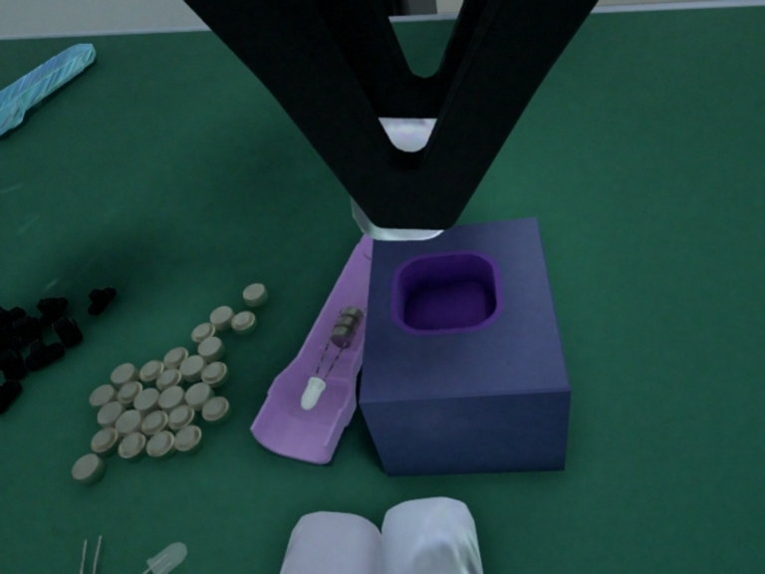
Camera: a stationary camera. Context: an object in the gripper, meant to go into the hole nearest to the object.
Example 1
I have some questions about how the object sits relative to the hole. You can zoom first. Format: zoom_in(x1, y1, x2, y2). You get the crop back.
zoom_in(270, 50, 620, 400)
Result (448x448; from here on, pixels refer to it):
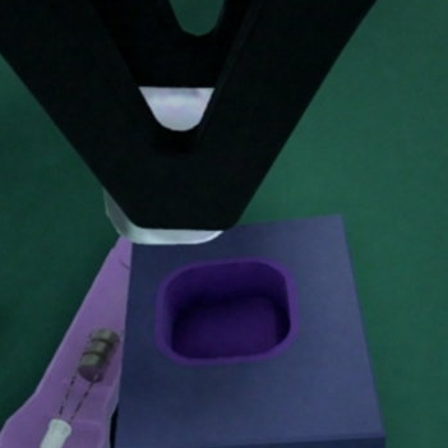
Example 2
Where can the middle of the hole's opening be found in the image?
(225, 308)
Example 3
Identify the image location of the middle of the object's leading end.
(171, 213)
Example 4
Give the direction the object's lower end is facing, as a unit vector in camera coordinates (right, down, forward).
[0.06, 0.68, 0.73]
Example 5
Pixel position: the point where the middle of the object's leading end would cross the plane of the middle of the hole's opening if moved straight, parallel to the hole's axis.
(193, 321)
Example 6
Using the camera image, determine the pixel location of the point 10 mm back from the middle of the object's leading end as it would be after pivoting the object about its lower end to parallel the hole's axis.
(161, 161)
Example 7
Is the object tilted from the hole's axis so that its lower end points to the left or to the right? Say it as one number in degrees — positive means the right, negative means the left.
-7
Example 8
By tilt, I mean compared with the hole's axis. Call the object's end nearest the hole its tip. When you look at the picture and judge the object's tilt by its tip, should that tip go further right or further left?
The tip should go further right.
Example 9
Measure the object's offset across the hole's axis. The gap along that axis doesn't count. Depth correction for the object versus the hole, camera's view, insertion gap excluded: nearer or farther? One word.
farther
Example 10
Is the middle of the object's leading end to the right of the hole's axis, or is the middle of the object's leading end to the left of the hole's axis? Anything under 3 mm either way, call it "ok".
left
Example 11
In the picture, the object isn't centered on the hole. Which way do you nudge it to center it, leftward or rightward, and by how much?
Rightward, 6.0 mm
